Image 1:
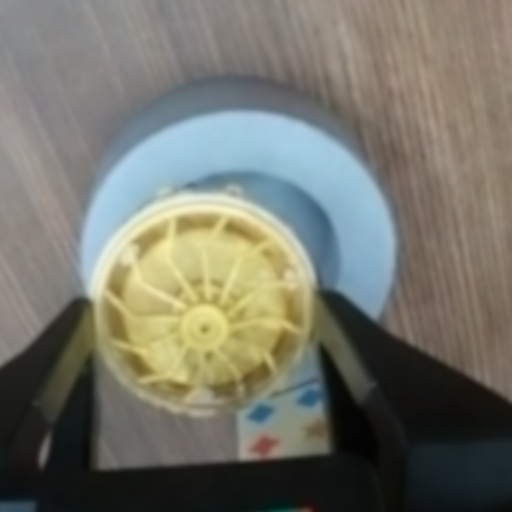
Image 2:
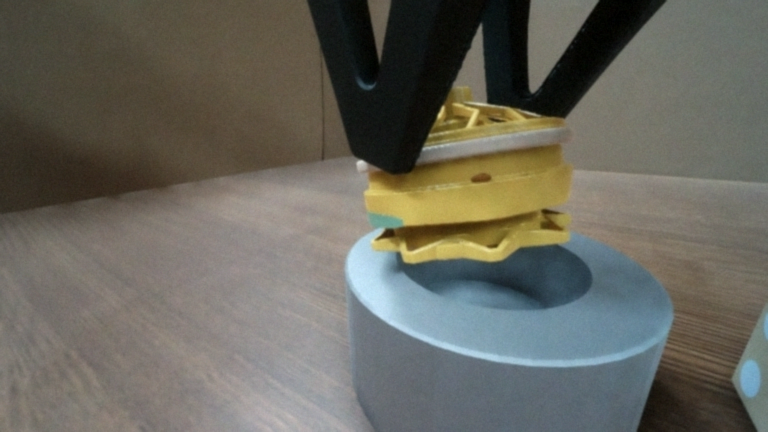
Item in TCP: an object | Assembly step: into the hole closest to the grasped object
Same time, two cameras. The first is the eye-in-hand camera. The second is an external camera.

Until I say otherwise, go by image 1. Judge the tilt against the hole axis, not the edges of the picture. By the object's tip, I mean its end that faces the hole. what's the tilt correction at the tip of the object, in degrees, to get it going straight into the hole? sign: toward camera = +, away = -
+12°
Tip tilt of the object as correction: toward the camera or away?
As correction, the tip should be tilted 12° toward the camera.
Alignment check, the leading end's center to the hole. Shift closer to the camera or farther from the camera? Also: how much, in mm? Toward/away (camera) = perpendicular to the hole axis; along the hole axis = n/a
farther, 1.2 mm
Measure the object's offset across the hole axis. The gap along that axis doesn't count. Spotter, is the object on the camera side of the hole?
Yes
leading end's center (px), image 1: [203, 281]
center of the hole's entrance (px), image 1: [239, 266]
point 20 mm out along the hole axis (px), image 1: [243, 305]
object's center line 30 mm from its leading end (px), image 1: [204, 319]
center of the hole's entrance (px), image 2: [485, 255]
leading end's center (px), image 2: [465, 233]
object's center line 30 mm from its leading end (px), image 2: [452, 118]
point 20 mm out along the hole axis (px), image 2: [491, 188]
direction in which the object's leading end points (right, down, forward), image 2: [0.15, 0.98, 0.15]
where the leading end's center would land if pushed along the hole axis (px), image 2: [463, 264]
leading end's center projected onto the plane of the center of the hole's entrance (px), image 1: [203, 265]
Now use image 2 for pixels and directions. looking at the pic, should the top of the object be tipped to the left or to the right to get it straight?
right
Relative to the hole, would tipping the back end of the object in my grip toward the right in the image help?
Yes
